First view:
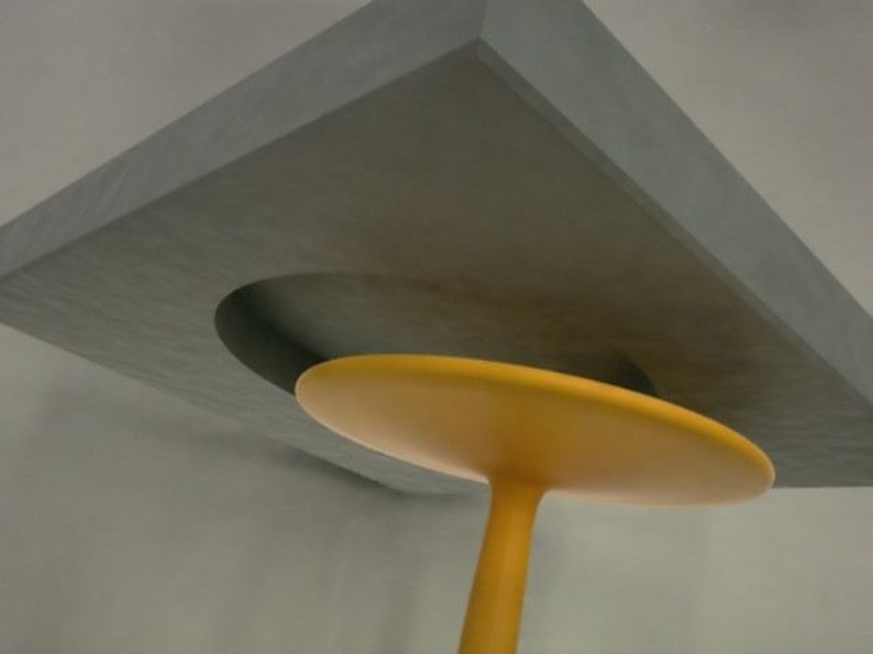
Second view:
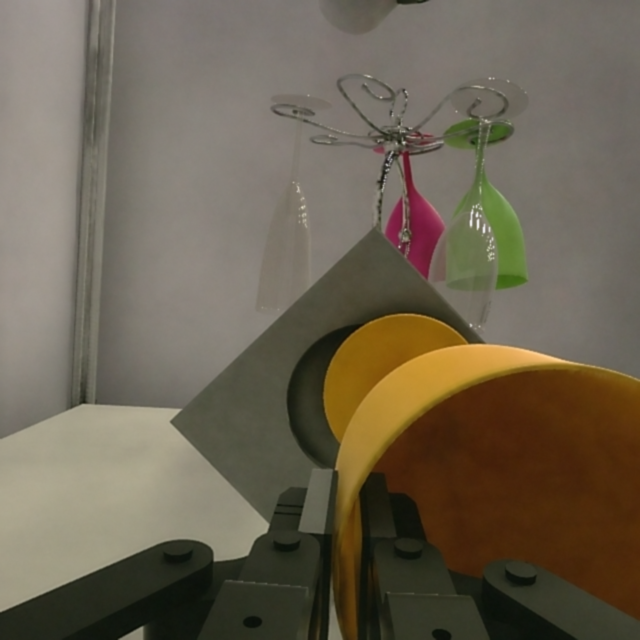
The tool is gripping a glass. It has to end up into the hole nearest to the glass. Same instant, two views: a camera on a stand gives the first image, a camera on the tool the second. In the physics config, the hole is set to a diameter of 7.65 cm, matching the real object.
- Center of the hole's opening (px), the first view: (432, 378)
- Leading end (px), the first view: (526, 435)
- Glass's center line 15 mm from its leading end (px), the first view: (509, 527)
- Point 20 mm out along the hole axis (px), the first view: (408, 491)
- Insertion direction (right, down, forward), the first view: [0.20, -0.90, 0.39]
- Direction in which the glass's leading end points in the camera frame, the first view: [0.21, -0.92, 0.33]
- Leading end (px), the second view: (404, 394)
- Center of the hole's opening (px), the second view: (365, 402)
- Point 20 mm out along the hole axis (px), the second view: (370, 410)
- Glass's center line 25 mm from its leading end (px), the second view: (414, 406)
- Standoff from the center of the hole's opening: 0.0085 m
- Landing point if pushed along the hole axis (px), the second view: (401, 391)
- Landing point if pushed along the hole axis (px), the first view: (534, 387)
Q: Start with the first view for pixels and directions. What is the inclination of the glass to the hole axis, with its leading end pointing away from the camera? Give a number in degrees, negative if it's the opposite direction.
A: -4
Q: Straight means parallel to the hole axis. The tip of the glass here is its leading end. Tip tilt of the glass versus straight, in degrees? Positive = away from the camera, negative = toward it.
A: -4°
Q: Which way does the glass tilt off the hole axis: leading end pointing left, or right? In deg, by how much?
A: 1° right
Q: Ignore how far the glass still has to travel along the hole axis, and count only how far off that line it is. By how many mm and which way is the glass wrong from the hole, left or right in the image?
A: 17.2 mm right
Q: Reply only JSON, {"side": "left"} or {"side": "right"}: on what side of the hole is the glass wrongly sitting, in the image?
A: {"side": "right"}
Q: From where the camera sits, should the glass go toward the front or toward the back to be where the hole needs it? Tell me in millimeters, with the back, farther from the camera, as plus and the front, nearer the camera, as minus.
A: +5.7 mm
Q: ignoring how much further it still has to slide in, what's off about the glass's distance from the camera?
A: it's too close
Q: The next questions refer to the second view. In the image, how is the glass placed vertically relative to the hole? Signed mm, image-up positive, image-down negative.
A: +5.3 mm
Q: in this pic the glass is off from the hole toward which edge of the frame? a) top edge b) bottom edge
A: a
